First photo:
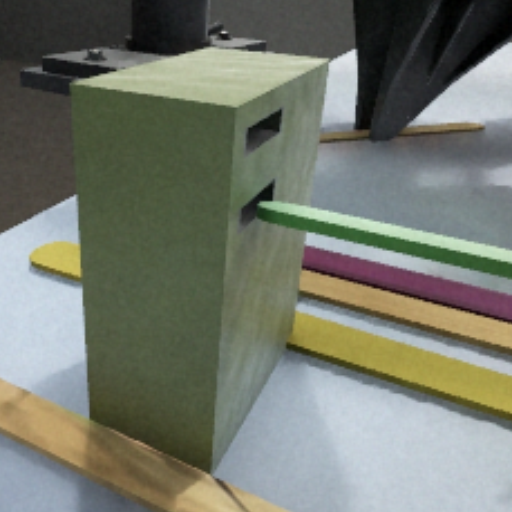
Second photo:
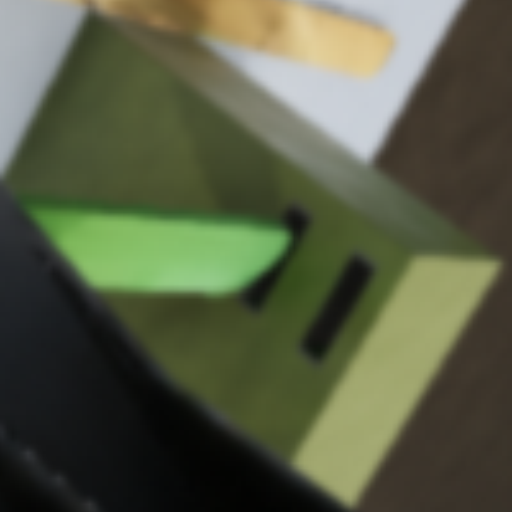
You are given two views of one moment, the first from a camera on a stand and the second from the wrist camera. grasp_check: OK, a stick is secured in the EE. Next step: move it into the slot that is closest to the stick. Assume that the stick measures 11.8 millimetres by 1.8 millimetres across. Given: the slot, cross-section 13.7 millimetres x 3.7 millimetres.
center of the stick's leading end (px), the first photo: [260, 207]
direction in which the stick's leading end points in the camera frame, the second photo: [0.51, 0.07, 0.86]
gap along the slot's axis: 0.3 mm
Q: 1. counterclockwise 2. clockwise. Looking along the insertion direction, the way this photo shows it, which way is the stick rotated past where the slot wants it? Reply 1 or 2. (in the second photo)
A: 2
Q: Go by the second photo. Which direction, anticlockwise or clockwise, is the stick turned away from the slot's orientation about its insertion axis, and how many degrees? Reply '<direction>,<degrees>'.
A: clockwise,16
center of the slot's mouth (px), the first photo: [258, 204]
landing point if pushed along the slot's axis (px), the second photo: [269, 258]
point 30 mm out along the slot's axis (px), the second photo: [121, 251]
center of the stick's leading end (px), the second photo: [268, 258]
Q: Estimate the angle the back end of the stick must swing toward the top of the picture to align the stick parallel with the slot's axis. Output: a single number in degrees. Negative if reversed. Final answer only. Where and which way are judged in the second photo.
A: -1
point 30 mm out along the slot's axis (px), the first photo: [487, 254]
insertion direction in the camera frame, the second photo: [0.53, 0.06, 0.84]
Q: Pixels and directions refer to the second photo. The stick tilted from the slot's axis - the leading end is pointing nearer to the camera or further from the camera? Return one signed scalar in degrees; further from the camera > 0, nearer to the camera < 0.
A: 1
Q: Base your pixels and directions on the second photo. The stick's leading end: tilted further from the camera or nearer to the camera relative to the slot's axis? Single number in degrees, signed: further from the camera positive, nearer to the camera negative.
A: 1
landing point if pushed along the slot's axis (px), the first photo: [258, 207]
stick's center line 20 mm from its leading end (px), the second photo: [174, 251]
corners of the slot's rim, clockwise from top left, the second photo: [290, 204], [311, 220], [258, 311], [239, 295]
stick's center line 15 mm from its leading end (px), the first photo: [364, 231]
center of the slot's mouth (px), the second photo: [274, 258]
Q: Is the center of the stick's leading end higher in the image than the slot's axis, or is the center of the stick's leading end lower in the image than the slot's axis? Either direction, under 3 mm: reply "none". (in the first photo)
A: none
